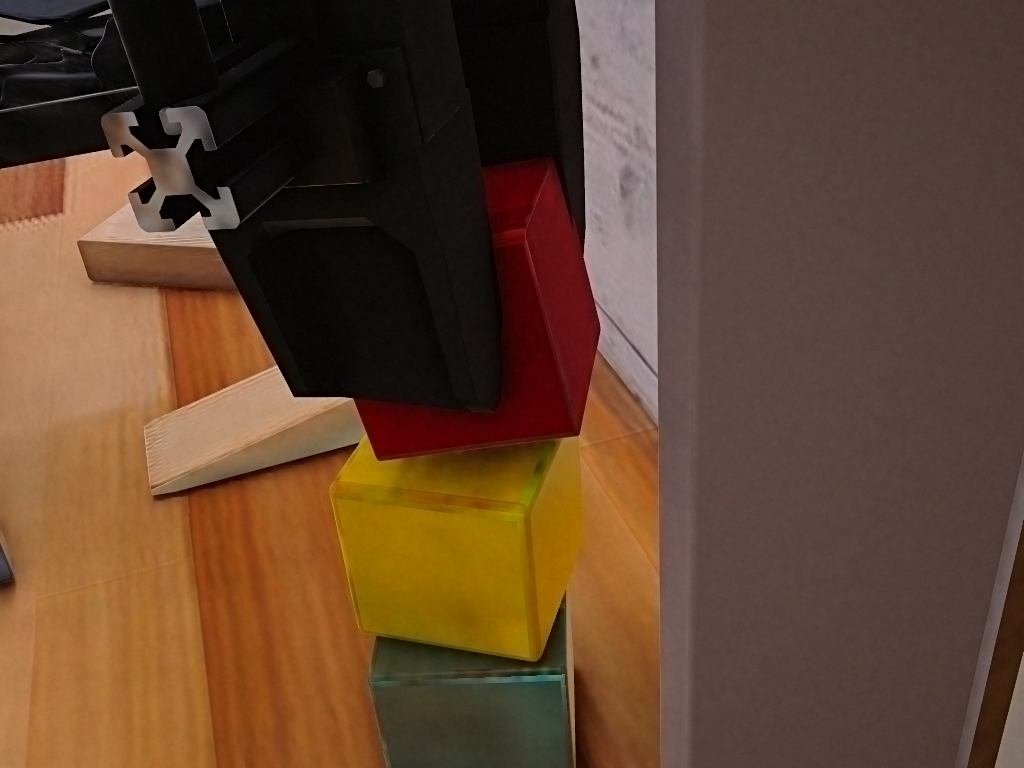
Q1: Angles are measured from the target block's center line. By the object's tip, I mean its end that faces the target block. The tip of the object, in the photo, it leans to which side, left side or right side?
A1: right
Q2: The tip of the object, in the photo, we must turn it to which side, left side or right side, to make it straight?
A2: left
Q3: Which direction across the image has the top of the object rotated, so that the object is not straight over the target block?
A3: Left
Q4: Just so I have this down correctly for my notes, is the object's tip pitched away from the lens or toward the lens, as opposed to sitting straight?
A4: Toward
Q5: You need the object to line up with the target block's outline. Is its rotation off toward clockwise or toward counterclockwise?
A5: It's off toward counterclockwise.
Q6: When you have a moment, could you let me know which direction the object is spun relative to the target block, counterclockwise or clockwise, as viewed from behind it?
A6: Counterclockwise
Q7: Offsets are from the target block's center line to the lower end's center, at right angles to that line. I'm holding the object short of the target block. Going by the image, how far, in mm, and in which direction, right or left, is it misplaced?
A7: 6.2 mm, right
